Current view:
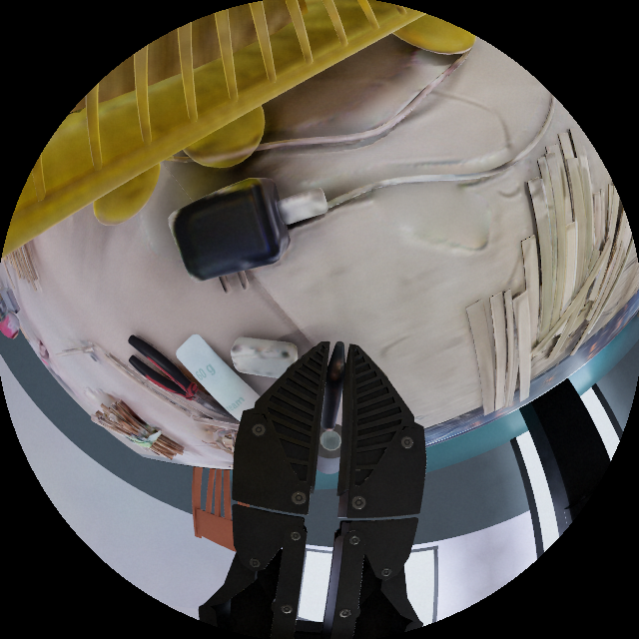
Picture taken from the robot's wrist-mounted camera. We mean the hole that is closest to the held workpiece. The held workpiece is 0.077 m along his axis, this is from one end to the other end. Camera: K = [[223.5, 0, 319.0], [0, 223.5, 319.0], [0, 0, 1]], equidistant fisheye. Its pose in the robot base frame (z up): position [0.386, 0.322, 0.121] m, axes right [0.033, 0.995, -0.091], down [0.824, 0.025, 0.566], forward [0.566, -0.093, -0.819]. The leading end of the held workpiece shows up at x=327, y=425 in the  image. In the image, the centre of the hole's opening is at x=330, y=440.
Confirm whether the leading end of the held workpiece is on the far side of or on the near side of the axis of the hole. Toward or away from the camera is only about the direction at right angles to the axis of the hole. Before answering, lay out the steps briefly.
Leading end at x=327, y=425, hole at x=330, y=440
Gap along the axis ≈ 21.6 mm
Pushed straight in, it lands at x=327, y=437
Its miss has a component of 2.3 px to the far side
Scale that way ≈ 1.12 px/mm
Offset = 2.3 / 1.12 = 2.1 mm
Answer: Far side
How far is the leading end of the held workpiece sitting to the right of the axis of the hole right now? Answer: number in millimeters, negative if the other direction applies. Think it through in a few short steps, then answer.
Leading end at x=327, y=425, hole at x=330, y=440
Gap along the axis ≈ 21.6 mm
Pushed straight in, it lands at x=327, y=437
Its miss has a component of 3.7 px left
Scale that way ≈ 1.29 px/mm
Offset = 3.7 / 1.29 = 2.9 mm
Answer: -2.9
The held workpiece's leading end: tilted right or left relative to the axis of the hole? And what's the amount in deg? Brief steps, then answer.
Leading end at x=327, y=425
50 mm back along its center line: x=334, y=380
If it were straight, that would be at x=329, y=381
The difference has a component of 5.3 px right
At about 1.86 px/mm, that's 5.3 / 1.86 = 2.8 mm
Its rear end leans asin(2.8 / 50) = 3° that way, so its leading end points left
Answer: Left, 3 degrees
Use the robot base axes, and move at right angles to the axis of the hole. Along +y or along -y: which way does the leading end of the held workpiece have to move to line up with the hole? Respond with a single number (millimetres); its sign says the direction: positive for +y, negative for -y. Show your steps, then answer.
Move right ≈ 2.9 mm, along [0.02, 1.00, -0.01]
Move to the far side ≈ -2.1 mm, along [0.00, -0.01, -1.00]
y: 2.9 × 1.0 + -2.1 × -0.01 = 2.9 mm
Answer: 2.9
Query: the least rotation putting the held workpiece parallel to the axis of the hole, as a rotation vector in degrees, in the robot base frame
[0, 1, 3]
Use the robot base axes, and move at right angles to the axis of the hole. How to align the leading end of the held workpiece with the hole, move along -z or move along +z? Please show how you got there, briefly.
Move right ≈ 2.9 mm, along [0.02, 1.00, -0.01]
Move to the far side ≈ -2.1 mm, along [0.00, -0.01, -1.00]
z: 2.9 × -0.01 + -2.1 × -1.0 = 2.1 mm
Answer: +z
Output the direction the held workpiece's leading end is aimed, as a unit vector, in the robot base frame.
[1.00, -0.08, 0.01]
